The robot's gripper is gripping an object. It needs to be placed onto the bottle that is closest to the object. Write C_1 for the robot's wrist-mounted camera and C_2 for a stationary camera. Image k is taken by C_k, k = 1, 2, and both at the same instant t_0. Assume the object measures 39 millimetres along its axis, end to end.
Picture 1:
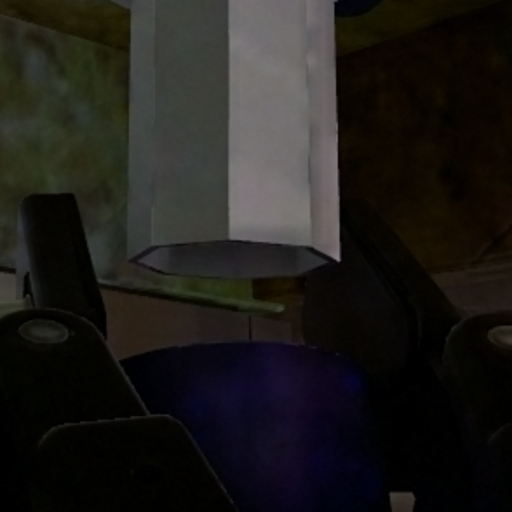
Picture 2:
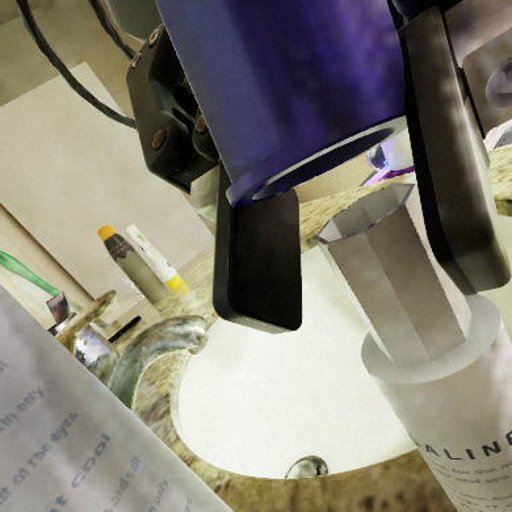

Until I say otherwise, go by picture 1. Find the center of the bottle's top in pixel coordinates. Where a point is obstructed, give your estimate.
(232, 261)
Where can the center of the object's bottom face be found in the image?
(220, 394)
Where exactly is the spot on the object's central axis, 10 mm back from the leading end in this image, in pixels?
(228, 476)
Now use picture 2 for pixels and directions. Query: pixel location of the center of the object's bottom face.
(321, 166)
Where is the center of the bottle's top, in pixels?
(361, 212)
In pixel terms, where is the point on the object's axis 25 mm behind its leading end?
(263, 17)
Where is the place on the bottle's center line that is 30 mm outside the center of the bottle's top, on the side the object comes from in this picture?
(290, 72)
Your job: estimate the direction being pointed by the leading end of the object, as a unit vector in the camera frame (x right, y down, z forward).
[0.40, 0.89, 0.22]
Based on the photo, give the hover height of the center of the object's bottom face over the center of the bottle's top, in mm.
14.2 mm
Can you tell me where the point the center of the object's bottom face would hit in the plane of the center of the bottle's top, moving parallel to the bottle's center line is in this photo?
(356, 233)
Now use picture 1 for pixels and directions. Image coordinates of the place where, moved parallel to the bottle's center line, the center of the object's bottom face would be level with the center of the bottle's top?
(220, 278)
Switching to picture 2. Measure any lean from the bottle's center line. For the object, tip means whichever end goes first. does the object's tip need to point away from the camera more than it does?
yes
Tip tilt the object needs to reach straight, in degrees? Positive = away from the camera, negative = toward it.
+14°
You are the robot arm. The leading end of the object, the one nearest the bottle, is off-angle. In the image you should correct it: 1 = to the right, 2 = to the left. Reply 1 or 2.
1
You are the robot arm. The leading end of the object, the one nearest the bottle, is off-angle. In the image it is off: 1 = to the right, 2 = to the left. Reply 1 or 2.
2
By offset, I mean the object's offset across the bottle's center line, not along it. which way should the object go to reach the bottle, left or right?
right
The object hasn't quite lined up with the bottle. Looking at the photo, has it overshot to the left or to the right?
It has overshot to the left.
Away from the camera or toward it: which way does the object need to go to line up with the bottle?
away
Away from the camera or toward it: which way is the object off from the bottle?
toward
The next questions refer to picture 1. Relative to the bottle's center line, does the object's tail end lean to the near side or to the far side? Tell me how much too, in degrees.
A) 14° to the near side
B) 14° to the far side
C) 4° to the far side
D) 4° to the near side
A
